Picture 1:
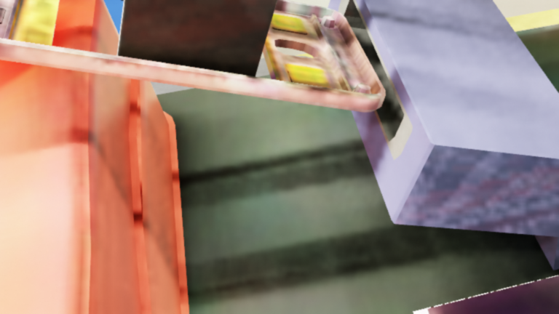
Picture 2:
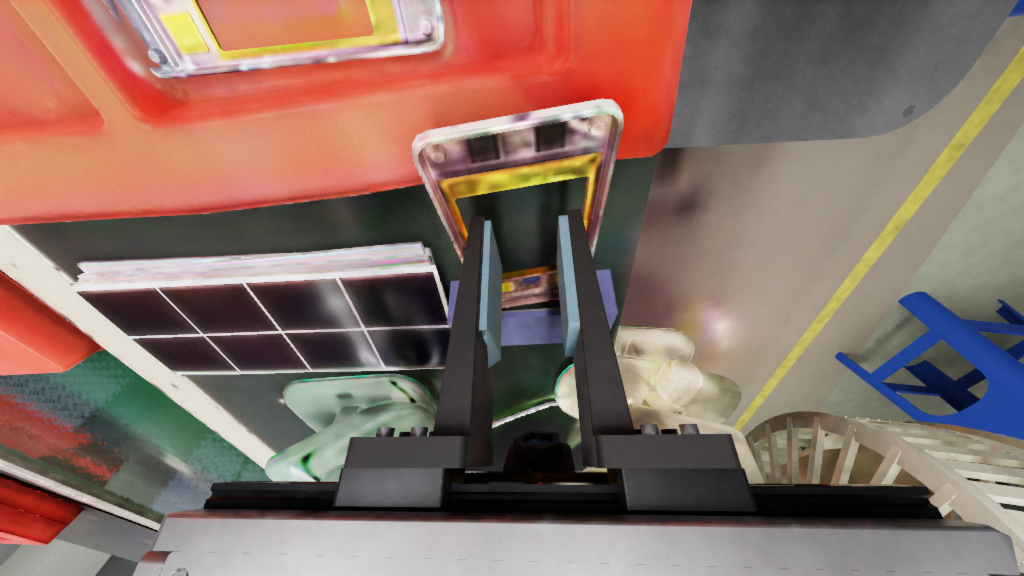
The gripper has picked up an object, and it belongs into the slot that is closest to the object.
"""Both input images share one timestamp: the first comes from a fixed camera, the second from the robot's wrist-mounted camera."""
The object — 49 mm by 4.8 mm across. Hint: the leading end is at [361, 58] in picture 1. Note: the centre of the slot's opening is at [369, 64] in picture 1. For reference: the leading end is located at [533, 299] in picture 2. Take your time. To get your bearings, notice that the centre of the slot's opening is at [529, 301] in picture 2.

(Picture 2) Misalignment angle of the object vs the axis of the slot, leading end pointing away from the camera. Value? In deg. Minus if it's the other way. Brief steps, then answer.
If it were straight, the object would be seen about 25° from end-on
It's seen about 25° from end-on
Its rear end leans 25 - 25 = 0°
Final answer: 0

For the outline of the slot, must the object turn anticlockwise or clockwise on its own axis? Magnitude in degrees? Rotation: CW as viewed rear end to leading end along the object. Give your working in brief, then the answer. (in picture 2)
Across its leading end, its midline runs from [487, 306] to [580, 292]
Matched to the slot, that would run from [487, 301] to [581, 296]
So it's rolled about 6° anticlockwise
Final answer: 6° clockwise

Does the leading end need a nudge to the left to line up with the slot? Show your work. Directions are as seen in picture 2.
Leading end at [533, 299], slot at [529, 301]
Gap along the axis ≈ 1.4 mm
Pushed straight in, it lands at [533, 300]
Its miss has a component of 4.3 px to the right
Scale that way ≈ 2.03 px/mm
Offset = 4.3 / 2.03 = 2.1 mm
Final answer: yes

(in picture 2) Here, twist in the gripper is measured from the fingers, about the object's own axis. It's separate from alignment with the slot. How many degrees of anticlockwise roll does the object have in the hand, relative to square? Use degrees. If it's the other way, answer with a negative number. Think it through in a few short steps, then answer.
Across its leading end, its midline runs from [487, 306] to [580, 292]
Square in the fingers, that would run from [487, 301] to [581, 296]
So it's rolled about 7° anticlockwise
Final answer: 7

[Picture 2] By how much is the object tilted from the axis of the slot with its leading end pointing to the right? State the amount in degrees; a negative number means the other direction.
-1
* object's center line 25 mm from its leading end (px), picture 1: [267, 43]
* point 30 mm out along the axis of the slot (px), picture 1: [254, 47]
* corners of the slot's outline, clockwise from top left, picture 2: [477, 296], [583, 289], [585, 305], [476, 312]
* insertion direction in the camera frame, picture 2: [0.13, 0.45, 0.88]
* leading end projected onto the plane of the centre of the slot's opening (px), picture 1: [366, 59]

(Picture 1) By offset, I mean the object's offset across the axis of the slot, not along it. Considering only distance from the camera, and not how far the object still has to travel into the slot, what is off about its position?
It is too far from the camera

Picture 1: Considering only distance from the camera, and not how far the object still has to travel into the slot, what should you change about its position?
Move it closer to the camera
